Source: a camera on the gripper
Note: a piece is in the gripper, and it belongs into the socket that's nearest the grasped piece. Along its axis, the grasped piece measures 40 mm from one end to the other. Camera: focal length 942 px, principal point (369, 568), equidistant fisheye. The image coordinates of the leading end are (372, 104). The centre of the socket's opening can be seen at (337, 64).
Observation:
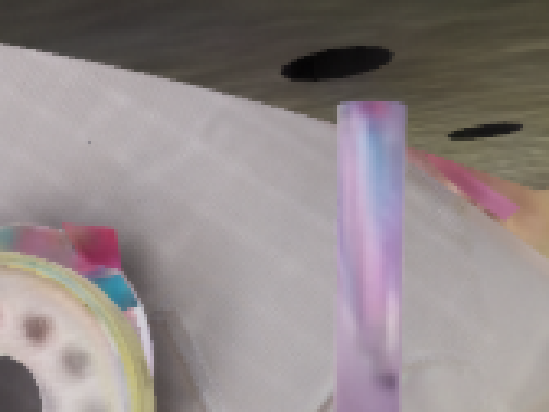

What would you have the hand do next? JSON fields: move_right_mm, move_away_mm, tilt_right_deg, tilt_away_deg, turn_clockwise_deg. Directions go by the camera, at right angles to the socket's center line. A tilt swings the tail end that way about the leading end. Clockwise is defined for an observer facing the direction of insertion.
{"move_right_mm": -2.4, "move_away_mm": -4.4, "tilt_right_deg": 9, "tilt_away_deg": -5, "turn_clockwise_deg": 0}
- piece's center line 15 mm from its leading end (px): (369, 274)
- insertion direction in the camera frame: [-0.14, -0.96, -0.25]
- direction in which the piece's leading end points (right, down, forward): [0.01, -0.94, -0.34]
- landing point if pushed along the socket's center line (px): (367, 73)
